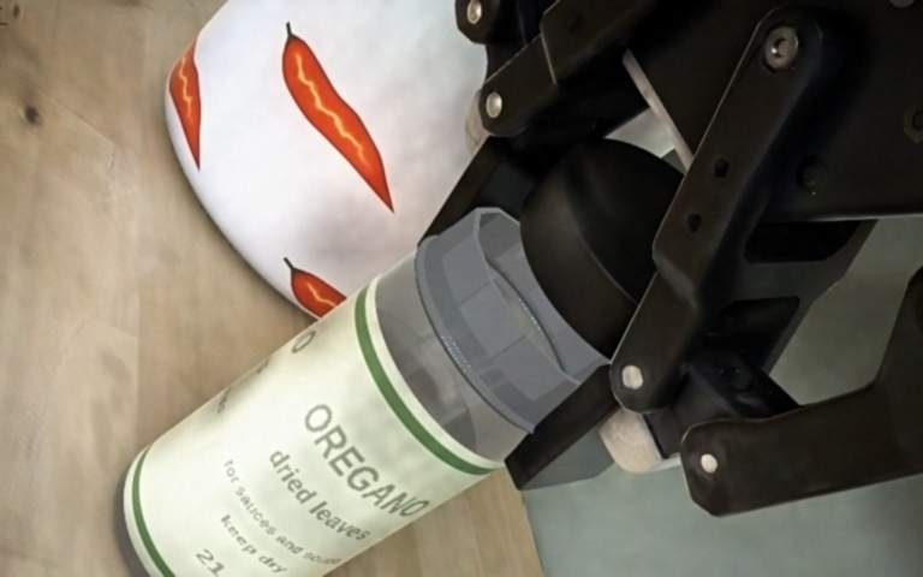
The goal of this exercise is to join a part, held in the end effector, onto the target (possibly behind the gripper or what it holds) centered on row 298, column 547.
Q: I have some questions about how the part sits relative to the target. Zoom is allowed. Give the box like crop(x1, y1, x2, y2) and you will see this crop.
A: crop(380, 150, 770, 540)
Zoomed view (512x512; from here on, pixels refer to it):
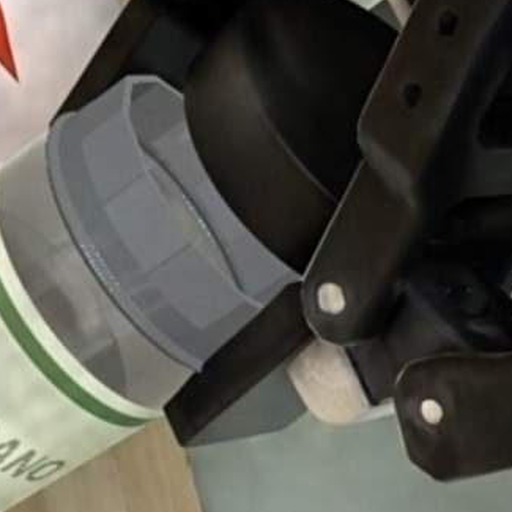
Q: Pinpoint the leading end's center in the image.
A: [317, 165]
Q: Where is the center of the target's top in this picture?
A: [219, 194]
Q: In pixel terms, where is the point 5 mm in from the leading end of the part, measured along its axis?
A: [338, 145]
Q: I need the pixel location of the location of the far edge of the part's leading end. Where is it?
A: [378, 113]
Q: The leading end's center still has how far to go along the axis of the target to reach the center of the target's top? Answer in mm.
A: 12.3 mm
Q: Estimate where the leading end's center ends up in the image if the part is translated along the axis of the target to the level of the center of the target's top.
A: [254, 208]
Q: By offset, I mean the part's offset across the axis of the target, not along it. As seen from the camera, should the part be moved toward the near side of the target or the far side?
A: near
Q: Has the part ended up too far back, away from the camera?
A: Yes
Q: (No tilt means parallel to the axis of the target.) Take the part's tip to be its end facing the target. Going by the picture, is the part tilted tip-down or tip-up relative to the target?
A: tip-down
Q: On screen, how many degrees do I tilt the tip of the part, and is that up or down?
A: 7.5°, up
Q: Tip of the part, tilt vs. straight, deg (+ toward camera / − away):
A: -17.7°
